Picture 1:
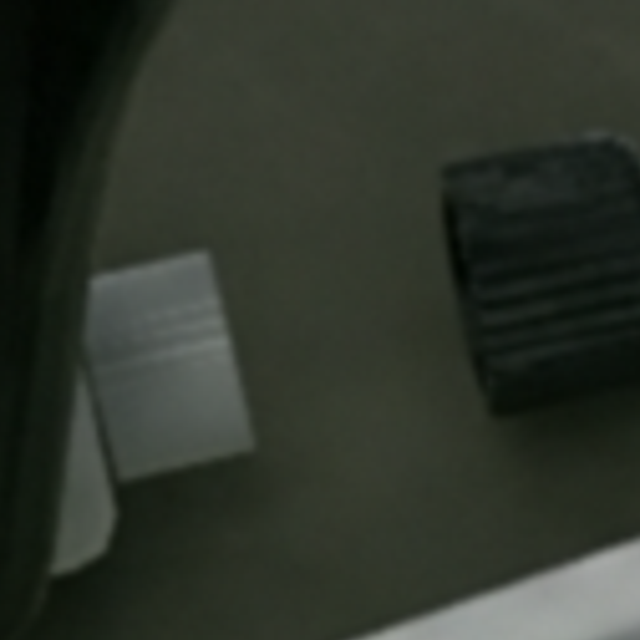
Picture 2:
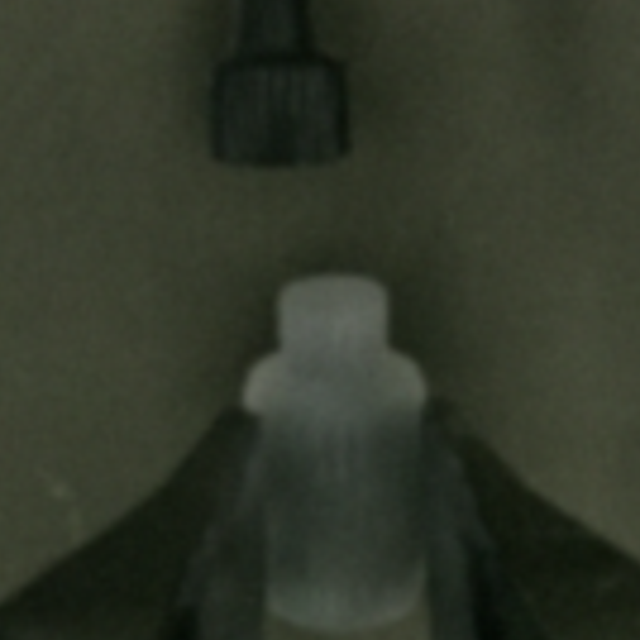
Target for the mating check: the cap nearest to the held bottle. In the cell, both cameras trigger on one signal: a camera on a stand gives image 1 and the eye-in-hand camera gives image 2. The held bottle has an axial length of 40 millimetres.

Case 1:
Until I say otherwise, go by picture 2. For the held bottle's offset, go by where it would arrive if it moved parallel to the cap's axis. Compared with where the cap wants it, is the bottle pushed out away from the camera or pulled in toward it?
Pulled in
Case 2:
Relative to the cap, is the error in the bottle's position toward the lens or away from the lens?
Toward the lens
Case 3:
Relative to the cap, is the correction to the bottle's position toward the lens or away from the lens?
Away from the lens
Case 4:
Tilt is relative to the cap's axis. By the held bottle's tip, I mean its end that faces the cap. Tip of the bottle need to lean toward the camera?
No
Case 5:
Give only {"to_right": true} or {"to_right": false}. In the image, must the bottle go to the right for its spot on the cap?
{"to_right": false}
